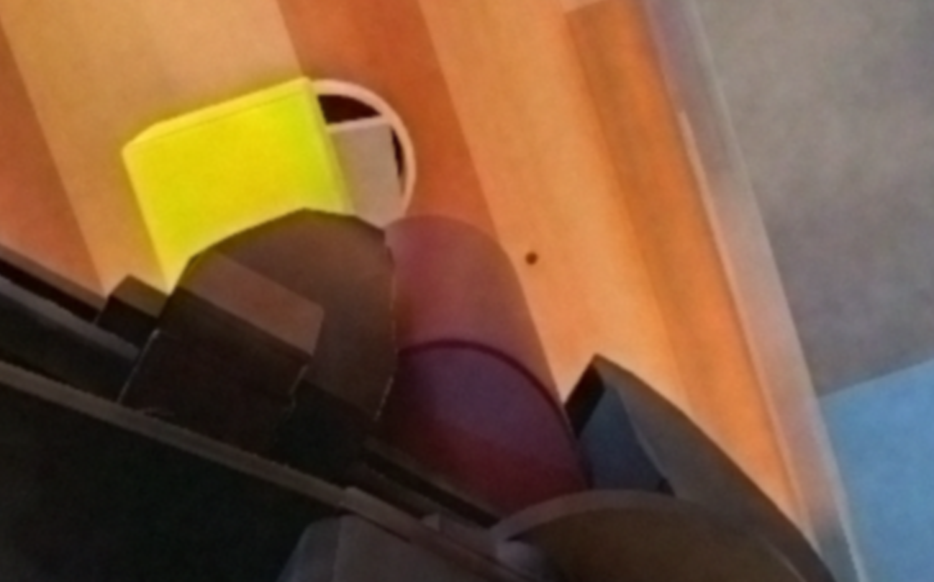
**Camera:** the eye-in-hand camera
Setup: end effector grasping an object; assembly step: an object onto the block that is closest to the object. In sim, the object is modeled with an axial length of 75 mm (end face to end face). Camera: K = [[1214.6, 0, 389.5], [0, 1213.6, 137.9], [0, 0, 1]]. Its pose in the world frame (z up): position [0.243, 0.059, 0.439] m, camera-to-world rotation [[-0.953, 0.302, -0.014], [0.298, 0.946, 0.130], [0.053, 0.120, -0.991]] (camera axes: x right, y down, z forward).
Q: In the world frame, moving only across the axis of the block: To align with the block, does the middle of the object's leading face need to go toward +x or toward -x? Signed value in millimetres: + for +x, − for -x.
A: 22
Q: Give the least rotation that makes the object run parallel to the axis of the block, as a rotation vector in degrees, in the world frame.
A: [-1, -4, 0]
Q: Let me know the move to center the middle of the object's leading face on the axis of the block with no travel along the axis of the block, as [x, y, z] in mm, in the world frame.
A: [21.9, -5.3, 0.0]
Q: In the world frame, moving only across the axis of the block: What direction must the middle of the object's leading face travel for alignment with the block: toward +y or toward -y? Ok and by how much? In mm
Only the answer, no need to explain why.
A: -y, 5 mm
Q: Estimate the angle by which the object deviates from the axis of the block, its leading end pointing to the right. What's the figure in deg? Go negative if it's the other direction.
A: 4
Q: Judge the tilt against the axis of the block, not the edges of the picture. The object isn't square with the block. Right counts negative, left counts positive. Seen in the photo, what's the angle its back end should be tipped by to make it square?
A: -4°
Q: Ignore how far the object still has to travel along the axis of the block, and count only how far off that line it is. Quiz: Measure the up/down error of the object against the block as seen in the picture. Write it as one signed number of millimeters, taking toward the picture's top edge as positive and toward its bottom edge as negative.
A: +1 mm
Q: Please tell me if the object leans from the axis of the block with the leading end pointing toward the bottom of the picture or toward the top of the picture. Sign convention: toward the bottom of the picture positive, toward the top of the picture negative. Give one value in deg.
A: -1
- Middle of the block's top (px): (276, 309)
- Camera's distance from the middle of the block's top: 18.2 cm
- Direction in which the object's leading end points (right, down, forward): [0.02, -0.13, 0.99]
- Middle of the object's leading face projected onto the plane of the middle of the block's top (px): (427, 297)
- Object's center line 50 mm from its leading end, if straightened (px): (469, 422)
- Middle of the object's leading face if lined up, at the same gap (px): (275, 314)
